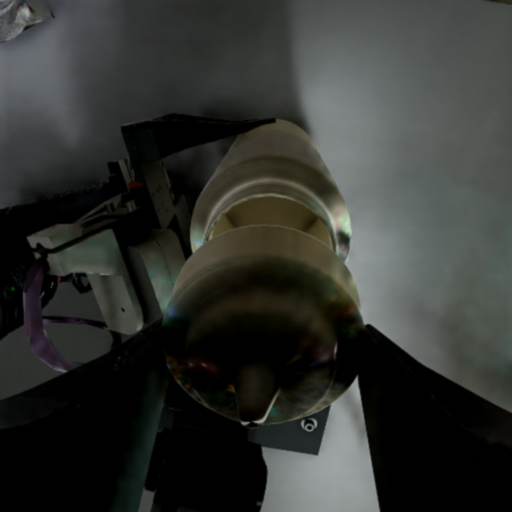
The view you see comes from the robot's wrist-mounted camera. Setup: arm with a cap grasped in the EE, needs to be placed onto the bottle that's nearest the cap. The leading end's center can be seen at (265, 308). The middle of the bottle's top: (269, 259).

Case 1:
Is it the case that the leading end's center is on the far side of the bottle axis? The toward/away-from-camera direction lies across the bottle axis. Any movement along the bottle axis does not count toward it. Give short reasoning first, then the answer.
Leading end at (265, 308), bottle at (269, 259)
Gap along the axis ≈ 35.0 mm
Pushed straight on, it lands at (267, 267)
Its miss has a component of 8.3 px to the far side
Scale that way ≈ 2.41 px/mm
Offset = 8.3 / 2.41 = 3.4 mm
Answer: yes
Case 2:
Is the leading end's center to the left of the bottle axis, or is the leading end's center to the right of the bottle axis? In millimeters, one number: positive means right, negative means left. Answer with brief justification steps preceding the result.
Leading end at (265, 308), bottle at (269, 259)
Gap along the axis ≈ 35.0 mm
Pushed straight on, it lands at (267, 267)
Its miss has a component of 2.1 px left
Scale that way ≈ 2.59 px/mm
Offset = 2.1 / 2.59 = 0.8 mm
Answer: -0.8
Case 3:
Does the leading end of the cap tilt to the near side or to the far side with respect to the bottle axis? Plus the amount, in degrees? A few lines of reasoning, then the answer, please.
If it were straight, the cap would be seen about 26° from end-on
It's seen about 33° from end-on
Its back end leans 33 - 26 = 7° to the far side, so its leading end points to the near side
Answer: 7 deg to the near side
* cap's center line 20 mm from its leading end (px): (262, 347)
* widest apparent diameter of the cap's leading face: 185 px
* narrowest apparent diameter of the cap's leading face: 155 px
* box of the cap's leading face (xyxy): [173, 223, 358, 379]
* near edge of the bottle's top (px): (272, 191)
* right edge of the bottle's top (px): (338, 262)
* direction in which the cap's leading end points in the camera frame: [0.05, -0.46, 0.89]
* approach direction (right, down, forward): [0.04, -0.35, 0.94]
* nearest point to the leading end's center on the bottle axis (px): (268, 298)
